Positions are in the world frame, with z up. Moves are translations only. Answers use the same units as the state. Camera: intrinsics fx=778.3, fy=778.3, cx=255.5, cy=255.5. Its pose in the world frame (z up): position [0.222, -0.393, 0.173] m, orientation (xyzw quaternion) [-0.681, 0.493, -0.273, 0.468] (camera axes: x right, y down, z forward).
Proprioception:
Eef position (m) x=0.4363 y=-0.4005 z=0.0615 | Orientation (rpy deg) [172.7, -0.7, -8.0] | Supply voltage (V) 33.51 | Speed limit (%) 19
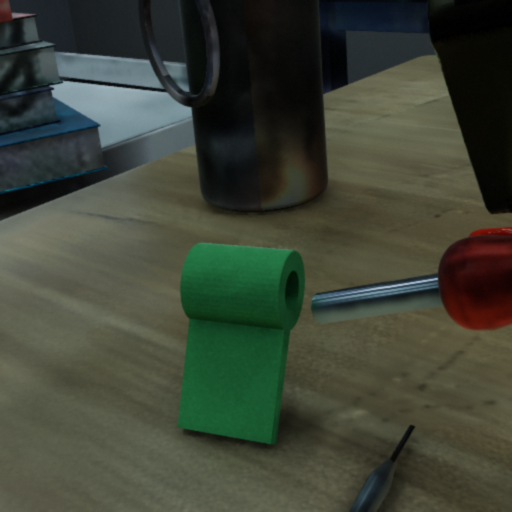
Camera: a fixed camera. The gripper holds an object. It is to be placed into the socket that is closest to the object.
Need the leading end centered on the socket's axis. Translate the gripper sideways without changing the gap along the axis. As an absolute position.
x=0.4386 y=-0.4005 z=0.0662

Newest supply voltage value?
33.51 V

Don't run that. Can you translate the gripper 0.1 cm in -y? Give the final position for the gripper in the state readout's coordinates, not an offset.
x=0.4363 y=-0.4015 z=0.0615
